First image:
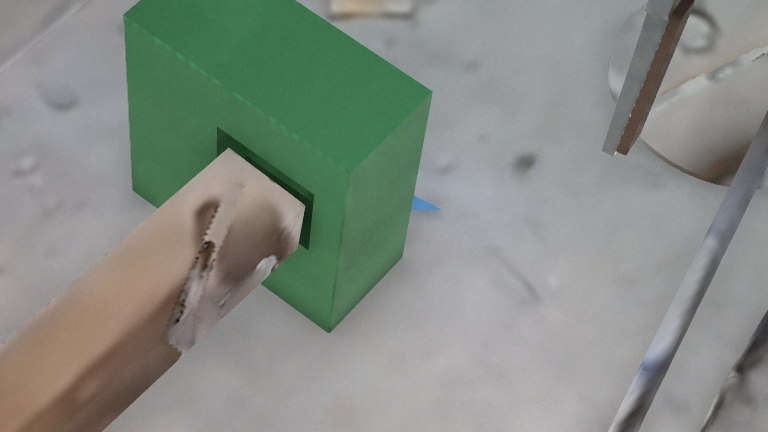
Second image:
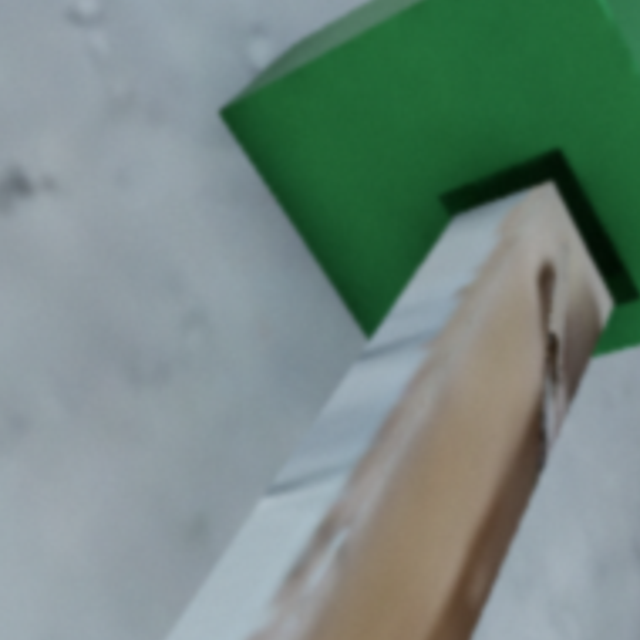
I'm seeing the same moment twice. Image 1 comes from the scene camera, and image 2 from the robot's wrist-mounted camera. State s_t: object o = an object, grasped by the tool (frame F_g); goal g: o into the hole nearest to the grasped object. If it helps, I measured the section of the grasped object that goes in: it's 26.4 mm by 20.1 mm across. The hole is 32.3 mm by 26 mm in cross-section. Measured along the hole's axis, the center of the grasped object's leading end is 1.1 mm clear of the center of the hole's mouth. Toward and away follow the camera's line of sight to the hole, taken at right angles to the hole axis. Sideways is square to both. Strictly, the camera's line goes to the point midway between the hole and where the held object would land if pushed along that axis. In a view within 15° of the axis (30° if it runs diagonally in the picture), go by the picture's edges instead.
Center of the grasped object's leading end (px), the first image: (264, 197)
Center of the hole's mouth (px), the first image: (263, 189)
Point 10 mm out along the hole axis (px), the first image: (238, 213)
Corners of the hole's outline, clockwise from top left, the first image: (217, 126), (314, 194), (308, 250), (215, 184)
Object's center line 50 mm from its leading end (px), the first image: (127, 314)
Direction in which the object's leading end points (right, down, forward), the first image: [0.64, -0.58, 0.50]
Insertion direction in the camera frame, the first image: [0.61, -0.62, 0.49]
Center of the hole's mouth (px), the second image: (538, 246)
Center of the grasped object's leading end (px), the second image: (535, 258)
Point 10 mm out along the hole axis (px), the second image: (521, 276)
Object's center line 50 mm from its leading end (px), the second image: (437, 416)
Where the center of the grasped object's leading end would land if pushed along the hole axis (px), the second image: (536, 255)
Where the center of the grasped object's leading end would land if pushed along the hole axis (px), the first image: (267, 194)
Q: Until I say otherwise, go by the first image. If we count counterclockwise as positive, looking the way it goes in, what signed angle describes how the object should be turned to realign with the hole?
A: 2°
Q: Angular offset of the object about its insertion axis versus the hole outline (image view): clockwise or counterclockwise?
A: clockwise
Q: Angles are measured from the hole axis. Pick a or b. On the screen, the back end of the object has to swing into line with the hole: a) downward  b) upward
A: a
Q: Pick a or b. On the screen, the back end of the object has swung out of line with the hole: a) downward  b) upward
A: b
